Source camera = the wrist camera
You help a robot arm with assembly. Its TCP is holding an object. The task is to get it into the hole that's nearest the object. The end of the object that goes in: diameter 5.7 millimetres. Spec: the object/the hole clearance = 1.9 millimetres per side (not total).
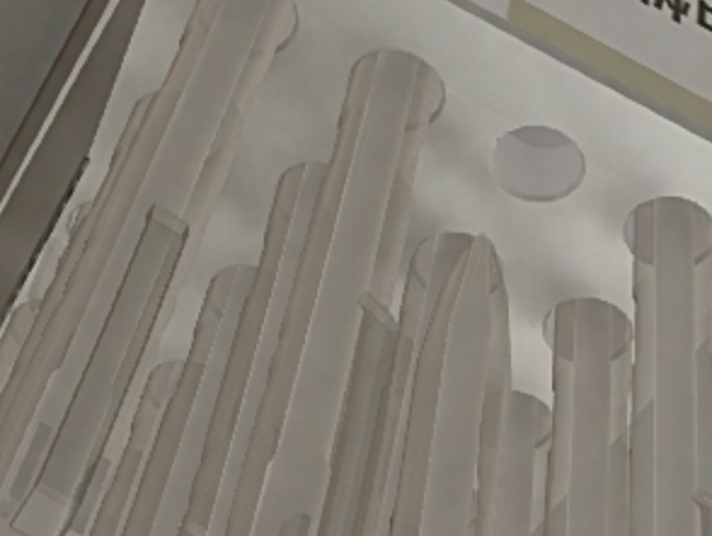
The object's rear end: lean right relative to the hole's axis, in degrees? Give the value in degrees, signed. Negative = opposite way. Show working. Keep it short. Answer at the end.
Leading end at (482, 233)
30 mm back along its center line: (454, 446)
If it were straight, that would be at (446, 447)
The difference has a component of 8.3 px right
At about 11.15 px/mm, that's 8.3 / 11.15 = 0.7 mm
Its rear end leans asin(0.7 / 30) = 1° that way, so its leading end points left
Answer: 1

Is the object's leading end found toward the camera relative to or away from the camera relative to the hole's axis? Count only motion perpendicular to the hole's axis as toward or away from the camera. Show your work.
Leading end at (482, 233), hole at (536, 164)
Gap along the axis ≈ 16.6 mm
Pushed straight in, it lands at (499, 133)
Its miss has a component of 24.1 px toward the camera
Scale that way ≈ 7.37 px/mm
Offset = 24.1 / 7.37 = 3.3 mm
Answer: toward

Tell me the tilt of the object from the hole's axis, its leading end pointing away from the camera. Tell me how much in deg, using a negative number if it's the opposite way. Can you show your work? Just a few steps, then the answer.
Leading end at (482, 233)
30 mm back along its center line: (454, 446)
If it were straight, that would be at (446, 447)
The difference has a component of 1.8 px toward the camera
At about 7.7 px/mm, that's 1.8 / 7.7 = 0.2 mm
Its rear end leans asin(0.2 / 30) = 0° that way
Answer: 0

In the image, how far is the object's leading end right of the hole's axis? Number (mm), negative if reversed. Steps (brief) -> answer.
Leading end at (482, 233), hole at (536, 164)
Gap along the axis ≈ 16.6 mm
Pushed straight in, it lands at (499, 133)
Its miss has a component of 41.9 px left
Scale that way ≈ 9.38 px/mm
Offset = 41.9 / 9.38 = 4.5 mm
Answer: -4.5

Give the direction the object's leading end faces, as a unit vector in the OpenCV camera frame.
[0.01, -0.67, 0.75]
